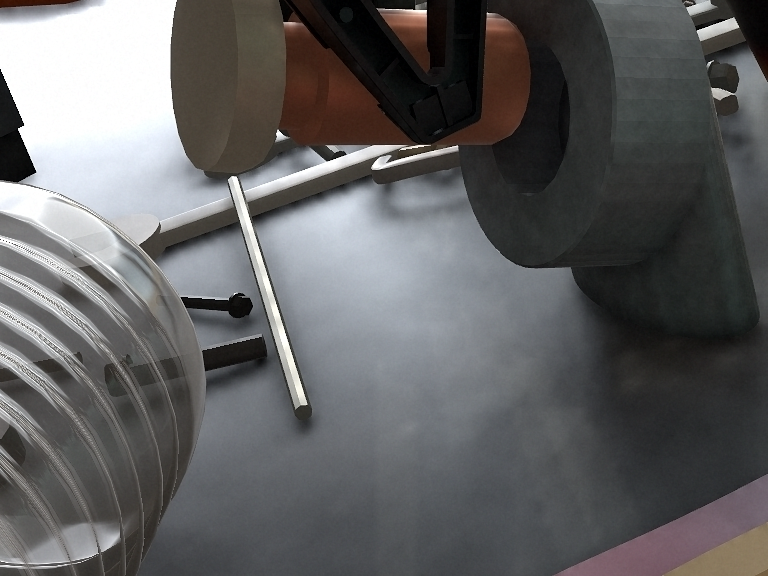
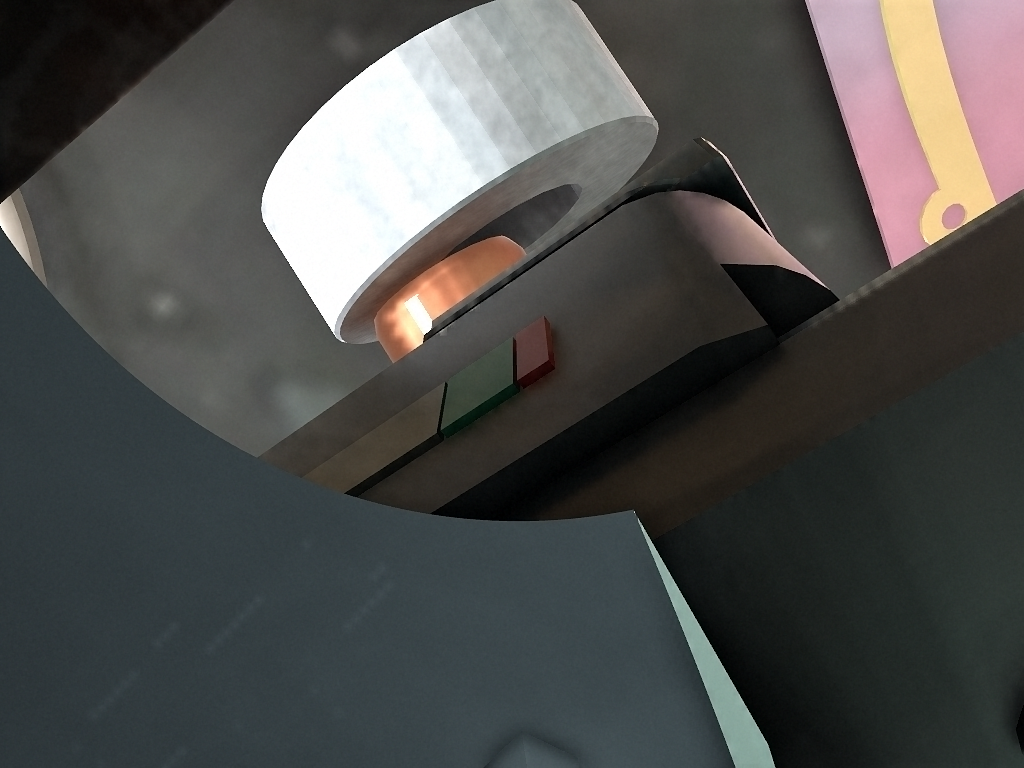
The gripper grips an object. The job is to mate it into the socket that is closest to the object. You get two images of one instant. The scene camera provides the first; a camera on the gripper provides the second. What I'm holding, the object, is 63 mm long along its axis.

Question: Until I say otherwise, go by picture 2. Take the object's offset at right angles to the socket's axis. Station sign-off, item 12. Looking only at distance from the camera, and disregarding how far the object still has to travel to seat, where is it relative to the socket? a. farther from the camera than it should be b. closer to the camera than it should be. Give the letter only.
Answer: b
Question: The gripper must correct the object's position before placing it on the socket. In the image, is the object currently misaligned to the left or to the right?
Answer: To the left
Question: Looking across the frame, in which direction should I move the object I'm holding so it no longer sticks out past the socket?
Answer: To the right.
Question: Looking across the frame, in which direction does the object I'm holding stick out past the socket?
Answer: To the left.
